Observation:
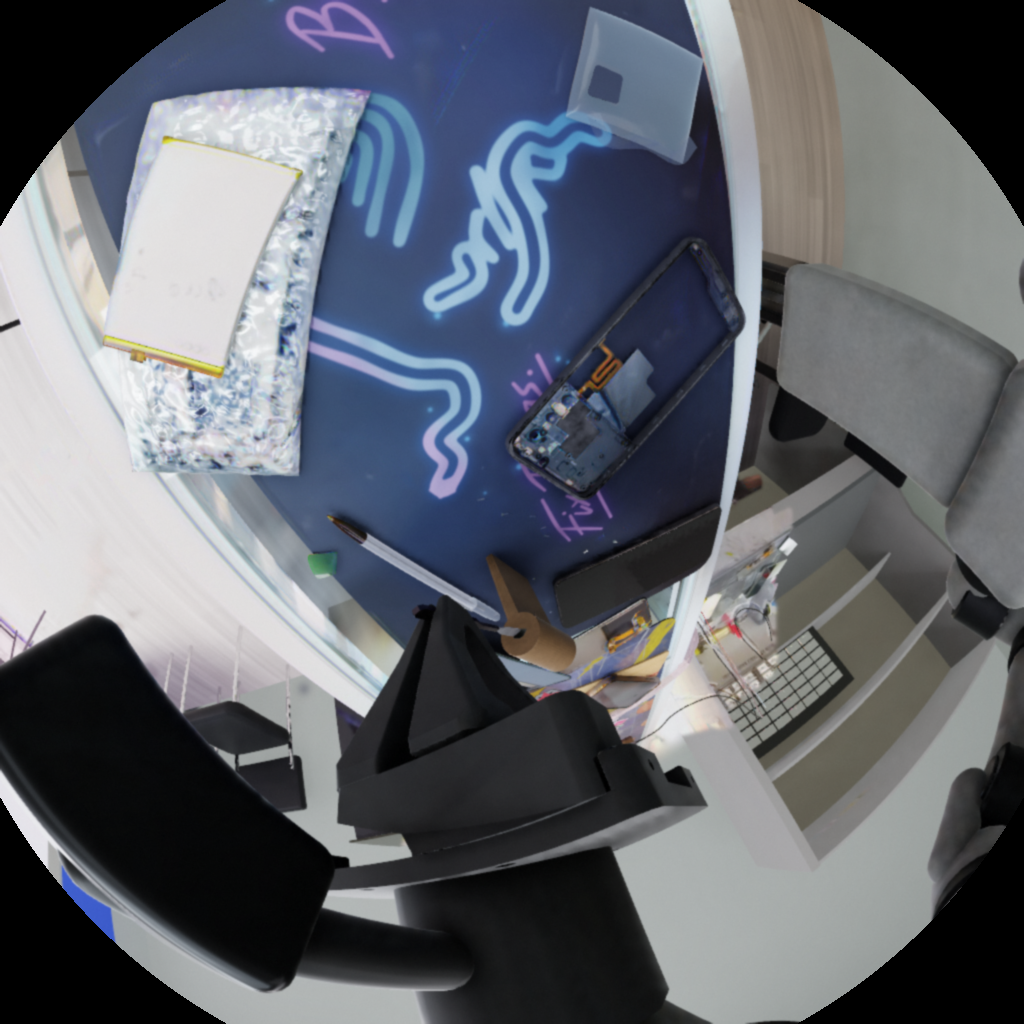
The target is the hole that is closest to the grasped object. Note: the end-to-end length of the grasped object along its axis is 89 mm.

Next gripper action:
Swing the grasped object's back end 6.1° toward the top of the picture and 15.0° away from the viewer, pivoting on its leading end. Move the grasped object 5.7 mm away from the viewer. Then slide it straight in.
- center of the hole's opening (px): [519, 633]
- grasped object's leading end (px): [517, 633]
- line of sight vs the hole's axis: 37.4°
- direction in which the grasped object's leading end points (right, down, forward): [0.40, 0.35, 0.85]
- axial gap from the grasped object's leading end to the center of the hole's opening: 9.5 mm
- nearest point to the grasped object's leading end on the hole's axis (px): [510, 628]
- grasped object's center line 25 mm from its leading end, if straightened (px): [489, 618]
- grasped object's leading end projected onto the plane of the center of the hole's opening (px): [526, 637]
